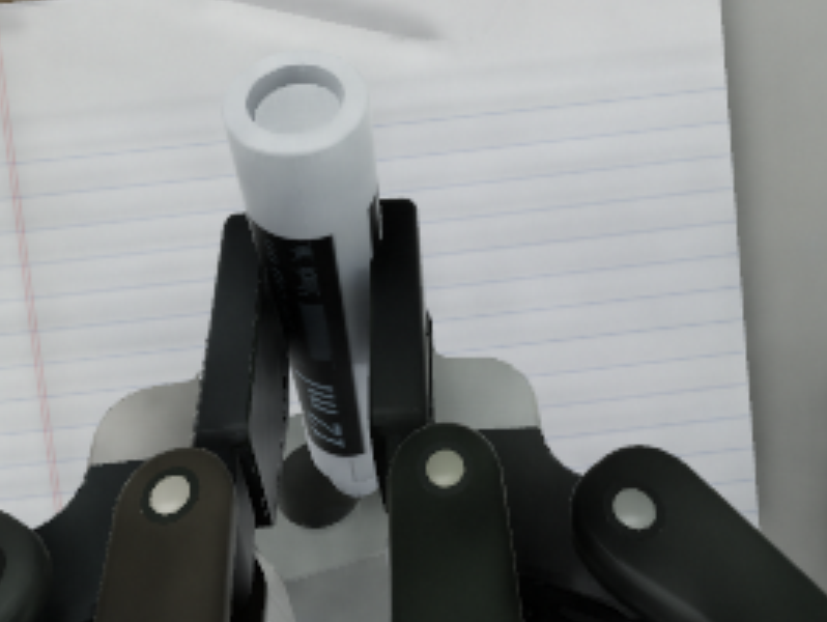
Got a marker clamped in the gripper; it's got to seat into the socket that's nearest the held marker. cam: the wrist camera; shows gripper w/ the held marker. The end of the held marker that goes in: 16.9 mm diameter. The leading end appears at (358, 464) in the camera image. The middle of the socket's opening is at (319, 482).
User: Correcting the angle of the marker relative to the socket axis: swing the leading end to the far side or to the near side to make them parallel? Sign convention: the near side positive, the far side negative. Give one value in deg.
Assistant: 8

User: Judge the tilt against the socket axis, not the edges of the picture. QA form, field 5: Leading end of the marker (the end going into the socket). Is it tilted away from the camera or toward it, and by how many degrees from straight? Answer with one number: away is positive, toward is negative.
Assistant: 8°

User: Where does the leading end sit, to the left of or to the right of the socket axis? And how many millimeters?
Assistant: 8.3 mm right
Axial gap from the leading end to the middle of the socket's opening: 3.5 mm
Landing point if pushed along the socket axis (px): (360, 474)
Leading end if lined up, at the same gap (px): (317, 472)
